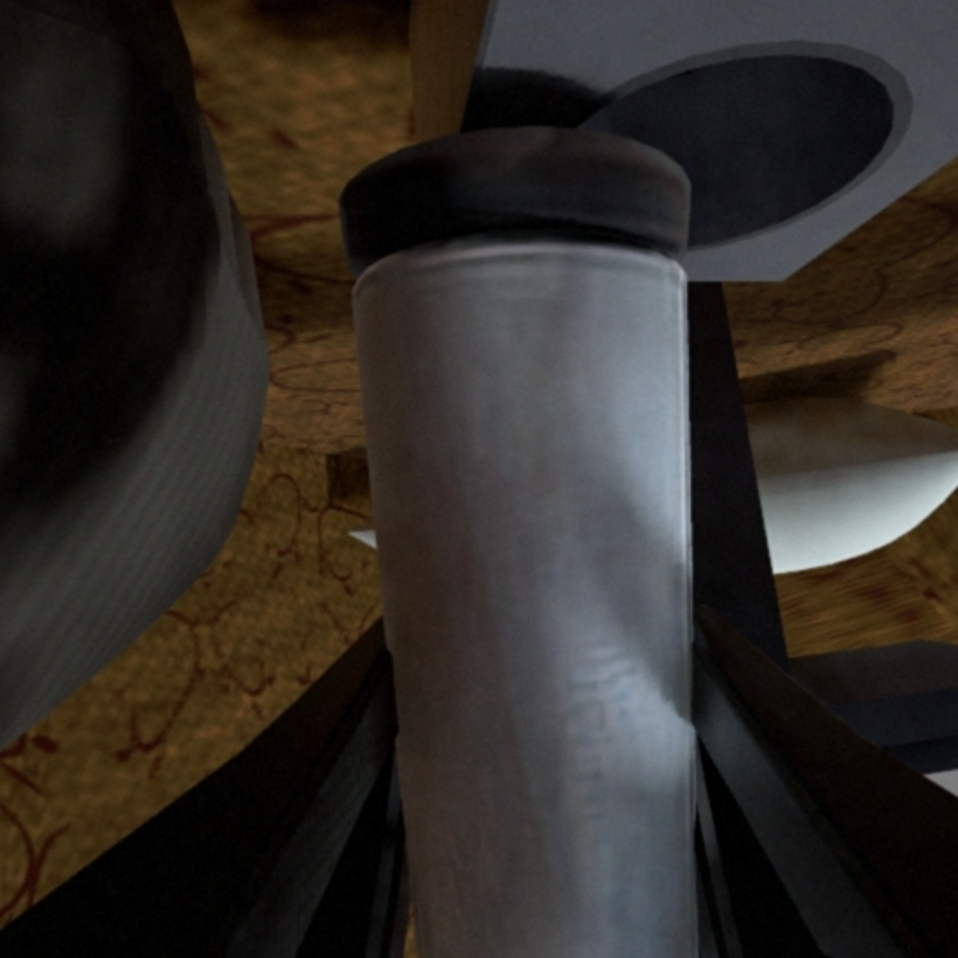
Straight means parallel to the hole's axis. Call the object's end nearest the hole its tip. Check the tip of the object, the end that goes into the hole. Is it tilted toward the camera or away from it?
Toward the camera

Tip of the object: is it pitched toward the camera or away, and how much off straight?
Toward, 5°

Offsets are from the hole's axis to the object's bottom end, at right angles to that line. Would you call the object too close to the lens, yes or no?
Yes

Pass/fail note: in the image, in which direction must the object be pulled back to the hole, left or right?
Right

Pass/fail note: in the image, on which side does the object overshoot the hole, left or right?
Left

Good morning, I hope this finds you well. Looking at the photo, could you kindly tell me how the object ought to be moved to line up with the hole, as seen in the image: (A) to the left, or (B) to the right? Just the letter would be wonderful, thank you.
B

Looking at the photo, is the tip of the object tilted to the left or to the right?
To the right.

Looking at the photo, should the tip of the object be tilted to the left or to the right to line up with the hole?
To the left.

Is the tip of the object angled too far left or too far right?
Too far right
